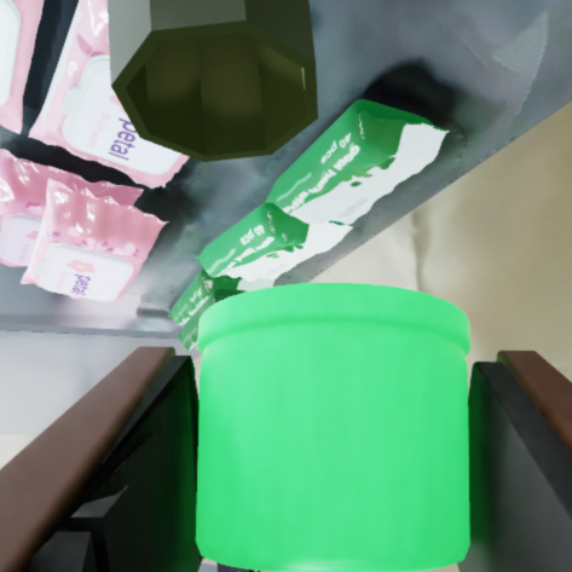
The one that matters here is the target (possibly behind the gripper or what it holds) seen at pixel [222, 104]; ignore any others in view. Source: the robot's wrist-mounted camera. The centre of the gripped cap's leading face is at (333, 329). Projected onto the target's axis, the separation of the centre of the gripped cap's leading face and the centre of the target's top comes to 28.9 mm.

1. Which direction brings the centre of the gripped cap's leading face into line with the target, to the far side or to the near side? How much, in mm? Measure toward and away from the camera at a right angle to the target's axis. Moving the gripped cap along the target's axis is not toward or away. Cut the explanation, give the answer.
Near side, 1.2 mm
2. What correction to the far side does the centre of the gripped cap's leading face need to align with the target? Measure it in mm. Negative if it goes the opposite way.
-1.2
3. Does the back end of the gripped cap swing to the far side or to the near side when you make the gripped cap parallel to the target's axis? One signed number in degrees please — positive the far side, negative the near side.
0.9
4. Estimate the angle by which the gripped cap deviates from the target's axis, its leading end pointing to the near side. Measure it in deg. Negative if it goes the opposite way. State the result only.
-0.9
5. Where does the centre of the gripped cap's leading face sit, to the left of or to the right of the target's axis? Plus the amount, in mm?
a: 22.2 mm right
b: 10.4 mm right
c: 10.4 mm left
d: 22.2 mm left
b
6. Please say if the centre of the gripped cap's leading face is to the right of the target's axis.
Yes
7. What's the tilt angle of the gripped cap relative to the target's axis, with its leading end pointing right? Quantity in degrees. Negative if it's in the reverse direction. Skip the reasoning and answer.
6.7
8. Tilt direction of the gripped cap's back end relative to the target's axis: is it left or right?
Left
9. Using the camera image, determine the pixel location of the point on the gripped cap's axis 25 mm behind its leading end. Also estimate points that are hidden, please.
(331, 555)
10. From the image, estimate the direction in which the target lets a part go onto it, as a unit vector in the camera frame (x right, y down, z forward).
[-0.10, -0.98, 0.17]
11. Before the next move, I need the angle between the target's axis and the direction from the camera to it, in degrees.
53.1 degrees
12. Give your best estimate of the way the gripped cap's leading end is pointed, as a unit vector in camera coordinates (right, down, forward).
[0.01, -0.98, 0.18]
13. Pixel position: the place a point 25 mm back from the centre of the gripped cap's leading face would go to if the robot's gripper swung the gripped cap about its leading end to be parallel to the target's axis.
(358, 553)
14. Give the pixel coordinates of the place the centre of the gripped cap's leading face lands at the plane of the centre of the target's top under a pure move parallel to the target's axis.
(307, 104)
